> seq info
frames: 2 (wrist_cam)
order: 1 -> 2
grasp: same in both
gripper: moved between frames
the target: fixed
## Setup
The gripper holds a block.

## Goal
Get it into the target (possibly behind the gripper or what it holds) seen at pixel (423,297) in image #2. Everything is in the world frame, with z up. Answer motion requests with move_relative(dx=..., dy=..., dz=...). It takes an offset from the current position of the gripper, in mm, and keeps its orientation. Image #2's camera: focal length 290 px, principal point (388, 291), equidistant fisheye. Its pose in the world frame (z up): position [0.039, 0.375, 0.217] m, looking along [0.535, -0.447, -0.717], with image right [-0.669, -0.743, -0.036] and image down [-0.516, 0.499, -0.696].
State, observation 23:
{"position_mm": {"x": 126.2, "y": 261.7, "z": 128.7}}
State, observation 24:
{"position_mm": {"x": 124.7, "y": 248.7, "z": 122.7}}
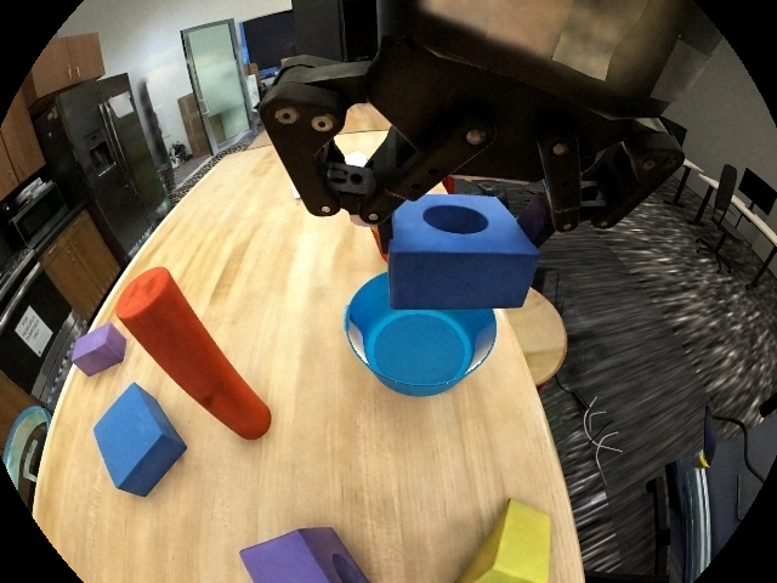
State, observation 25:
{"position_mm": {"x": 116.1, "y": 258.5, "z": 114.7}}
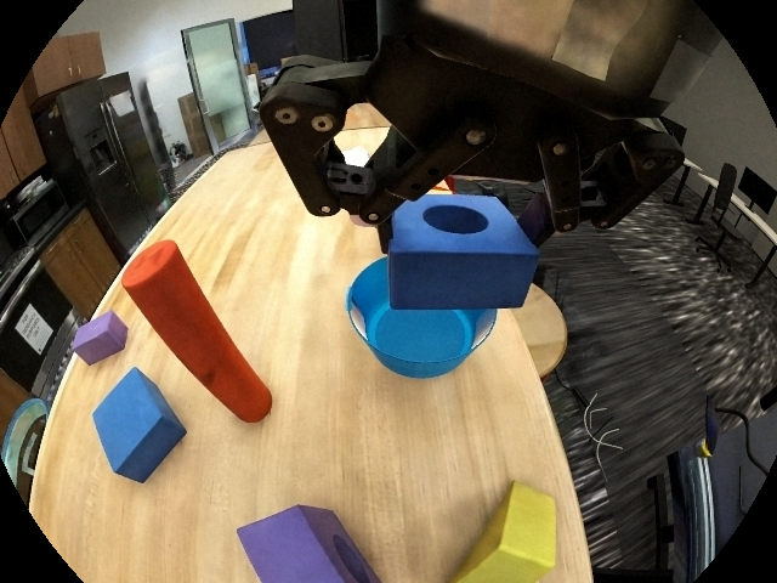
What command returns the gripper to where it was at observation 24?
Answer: move_relative(dx=8.6, dy=-9.8, dz=8.0)
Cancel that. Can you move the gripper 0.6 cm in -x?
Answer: move_relative(dx=-6.0, dy=0.0, dz=0.0)
